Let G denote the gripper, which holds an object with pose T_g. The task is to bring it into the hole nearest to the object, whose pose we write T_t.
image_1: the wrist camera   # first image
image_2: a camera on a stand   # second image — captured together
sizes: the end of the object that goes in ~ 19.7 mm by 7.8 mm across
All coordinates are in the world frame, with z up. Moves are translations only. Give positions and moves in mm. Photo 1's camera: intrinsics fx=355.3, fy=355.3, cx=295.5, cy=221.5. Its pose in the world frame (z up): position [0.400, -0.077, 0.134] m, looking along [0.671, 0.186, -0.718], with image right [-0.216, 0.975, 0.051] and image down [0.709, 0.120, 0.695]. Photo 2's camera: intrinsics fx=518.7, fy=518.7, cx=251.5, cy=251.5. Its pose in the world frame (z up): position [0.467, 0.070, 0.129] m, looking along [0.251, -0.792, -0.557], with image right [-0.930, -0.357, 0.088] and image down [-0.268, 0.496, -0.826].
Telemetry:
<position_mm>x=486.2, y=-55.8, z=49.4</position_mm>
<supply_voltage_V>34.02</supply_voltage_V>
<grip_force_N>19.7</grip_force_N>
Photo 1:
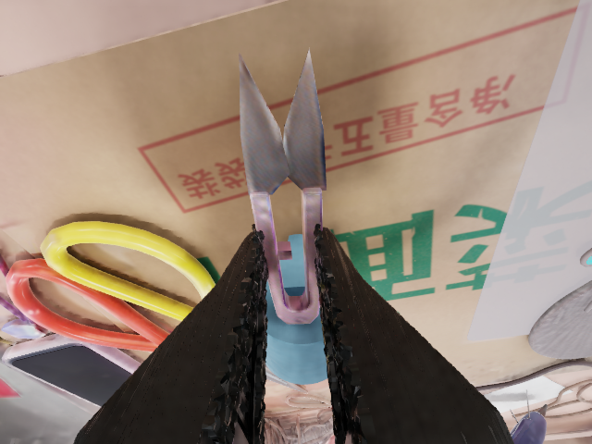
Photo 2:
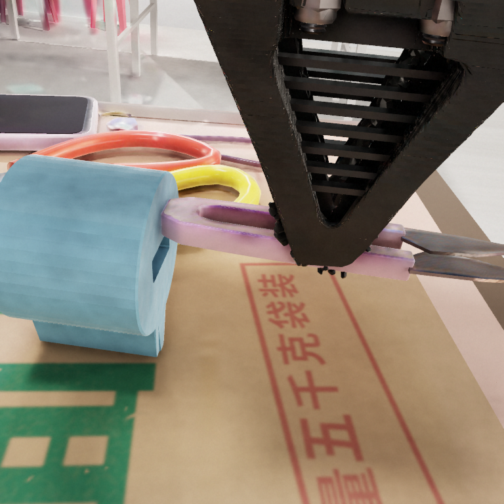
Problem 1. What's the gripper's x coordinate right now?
486.2
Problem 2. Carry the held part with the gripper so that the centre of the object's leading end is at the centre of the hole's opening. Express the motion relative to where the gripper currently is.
x=-0.3, y=2.5, z=-11.4
